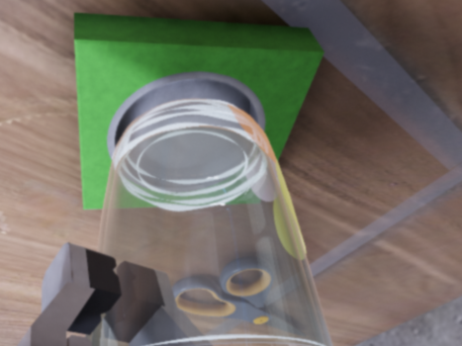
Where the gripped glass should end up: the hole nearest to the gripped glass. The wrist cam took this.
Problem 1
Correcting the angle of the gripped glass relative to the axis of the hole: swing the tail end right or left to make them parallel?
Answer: Right
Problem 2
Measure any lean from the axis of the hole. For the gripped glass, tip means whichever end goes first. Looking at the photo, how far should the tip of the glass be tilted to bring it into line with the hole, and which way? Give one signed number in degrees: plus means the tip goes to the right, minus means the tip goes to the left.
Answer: -8°
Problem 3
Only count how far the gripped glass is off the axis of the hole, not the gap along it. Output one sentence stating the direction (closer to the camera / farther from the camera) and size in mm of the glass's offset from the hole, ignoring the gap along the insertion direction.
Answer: The glass is 10.1 mm closer to the camera.
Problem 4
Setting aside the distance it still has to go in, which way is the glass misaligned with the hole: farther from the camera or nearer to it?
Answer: Nearer
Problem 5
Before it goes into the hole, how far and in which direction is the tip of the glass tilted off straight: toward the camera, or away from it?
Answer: 8° toward the camera
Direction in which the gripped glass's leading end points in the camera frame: [-0.06, -0.86, 0.50]
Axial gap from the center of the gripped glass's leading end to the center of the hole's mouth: 0.0130 m
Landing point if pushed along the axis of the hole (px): [186, 123]
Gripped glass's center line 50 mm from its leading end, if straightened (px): [216, 241]
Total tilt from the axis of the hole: 11 degrees
